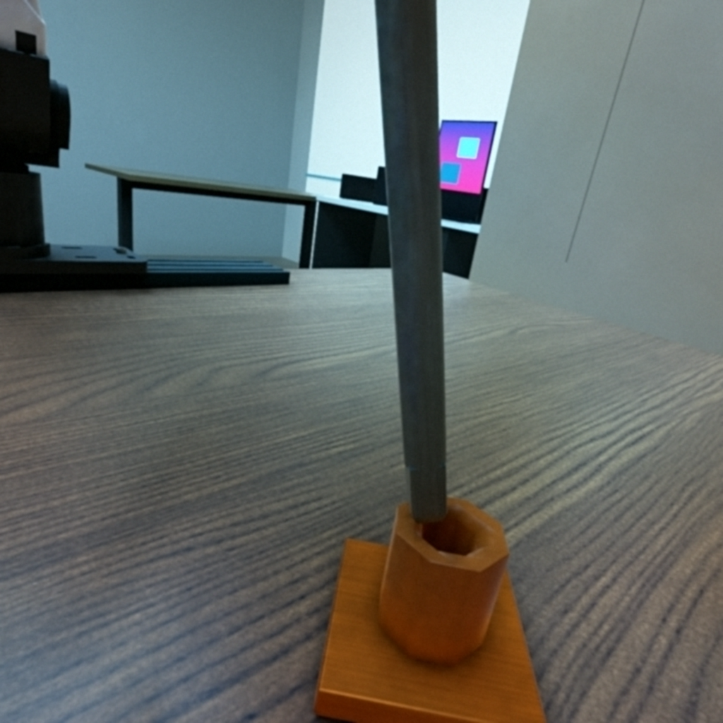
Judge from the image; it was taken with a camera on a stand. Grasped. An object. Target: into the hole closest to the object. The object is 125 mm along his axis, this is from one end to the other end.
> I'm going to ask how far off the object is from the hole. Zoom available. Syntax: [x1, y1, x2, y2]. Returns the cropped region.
[290, 380, 520, 610]
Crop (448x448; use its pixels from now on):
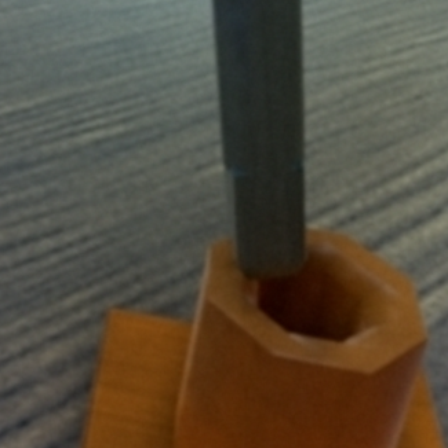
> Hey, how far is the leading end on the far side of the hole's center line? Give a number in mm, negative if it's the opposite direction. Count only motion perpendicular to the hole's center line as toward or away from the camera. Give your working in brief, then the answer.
Leading end at [266, 261], hole at [314, 288]
Gap along the axis ≈ 3.5 mm
Pushed straight in, it lands at [261, 285]
Its miss has a component of 12.5 px nearer to the camera
Scale that way ≈ 5.01 px/mm
Offset = 12.5 / 5.01 = 2.5 mm
=> -2.5
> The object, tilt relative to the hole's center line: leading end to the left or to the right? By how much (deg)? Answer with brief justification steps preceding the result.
Leading end at [266, 261]
30 mm back along its center line: [257, 41]
If it were straight, that would be at [318, 35]
The difference has a component of 55.9 px to the left
At about 9.35 px/mm, that's 55.9 / 9.35 = 6.0 mm
Its tail end leans asin(6.0 / 30) = 12° that way, so its leading end points to the right
=> right, 12 degrees
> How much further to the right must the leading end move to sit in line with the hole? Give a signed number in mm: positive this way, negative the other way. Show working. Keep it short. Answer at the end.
Leading end at [266, 261], hole at [314, 288]
Gap along the axis ≈ 3.5 mm
Pushed straight in, it lands at [261, 285]
Its miss has a component of 52.0 px to the left
Scale that way ≈ 8.46 px/mm
Offset = 52.0 / 8.46 = 6.1 mm
=> 6.1
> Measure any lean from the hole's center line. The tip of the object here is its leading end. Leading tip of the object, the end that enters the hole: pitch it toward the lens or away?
Toward the lens
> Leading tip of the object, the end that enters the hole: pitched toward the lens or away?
Away
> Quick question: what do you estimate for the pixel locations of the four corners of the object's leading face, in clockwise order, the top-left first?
[233, 245], [289, 239], [302, 278], [243, 285]
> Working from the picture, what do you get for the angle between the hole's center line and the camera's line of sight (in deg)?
54 degrees
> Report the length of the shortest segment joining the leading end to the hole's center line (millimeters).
6.6 mm
